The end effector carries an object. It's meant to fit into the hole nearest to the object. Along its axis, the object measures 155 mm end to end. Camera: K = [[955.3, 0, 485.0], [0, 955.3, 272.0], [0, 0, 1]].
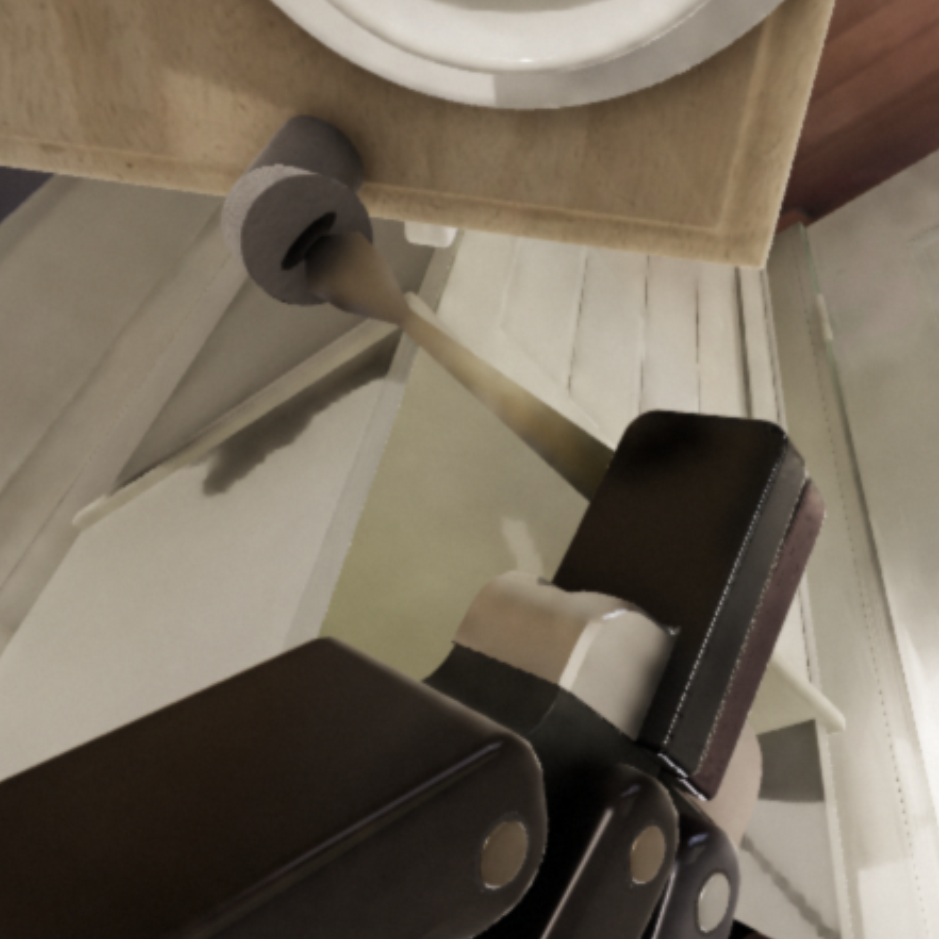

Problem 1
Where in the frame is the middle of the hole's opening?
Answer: (308, 240)
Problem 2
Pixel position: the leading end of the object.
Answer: (314, 245)
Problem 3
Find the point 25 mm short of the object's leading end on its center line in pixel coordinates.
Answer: (345, 270)
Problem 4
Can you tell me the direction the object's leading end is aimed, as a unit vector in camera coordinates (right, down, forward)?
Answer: [-0.44, -0.25, 0.86]
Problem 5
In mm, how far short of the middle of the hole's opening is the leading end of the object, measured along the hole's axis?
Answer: Unclear when looking along the axis: probably 0 to 11 mm. A side view would help.
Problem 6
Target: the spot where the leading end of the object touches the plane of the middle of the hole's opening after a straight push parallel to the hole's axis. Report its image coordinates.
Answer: (313, 245)
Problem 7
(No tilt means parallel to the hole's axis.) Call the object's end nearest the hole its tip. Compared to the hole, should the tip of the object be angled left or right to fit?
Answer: Right.
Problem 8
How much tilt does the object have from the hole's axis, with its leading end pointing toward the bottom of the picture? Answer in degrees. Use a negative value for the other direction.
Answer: -6
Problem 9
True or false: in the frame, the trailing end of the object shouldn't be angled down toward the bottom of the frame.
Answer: True
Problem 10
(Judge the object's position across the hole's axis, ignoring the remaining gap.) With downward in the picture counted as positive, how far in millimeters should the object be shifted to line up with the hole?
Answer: -1 mm
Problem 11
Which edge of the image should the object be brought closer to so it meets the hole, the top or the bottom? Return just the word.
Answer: top
